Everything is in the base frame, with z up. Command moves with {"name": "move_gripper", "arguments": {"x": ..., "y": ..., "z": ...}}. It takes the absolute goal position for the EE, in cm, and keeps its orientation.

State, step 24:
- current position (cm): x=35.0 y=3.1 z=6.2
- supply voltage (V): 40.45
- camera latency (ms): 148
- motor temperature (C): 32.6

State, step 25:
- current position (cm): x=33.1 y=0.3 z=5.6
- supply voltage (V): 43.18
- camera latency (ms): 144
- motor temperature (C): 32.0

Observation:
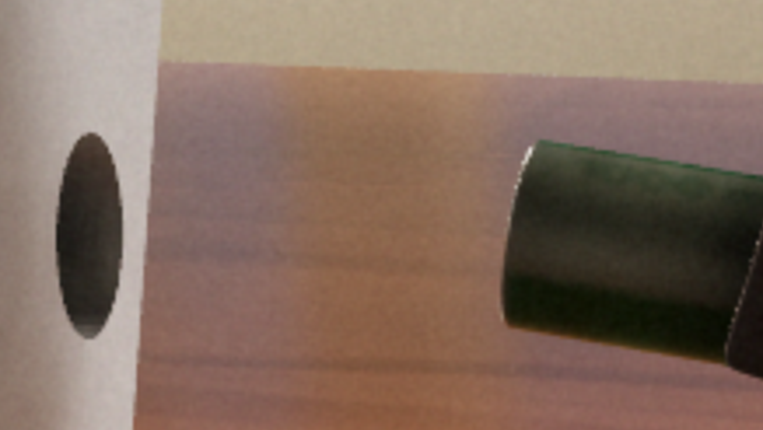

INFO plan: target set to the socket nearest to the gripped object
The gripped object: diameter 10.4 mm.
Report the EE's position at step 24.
x=35.0 y=3.1 z=6.2
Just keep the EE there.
{"name": "move_gripper", "arguments": {"x": 33.1, "y": 0.3, "z": 5.6}}
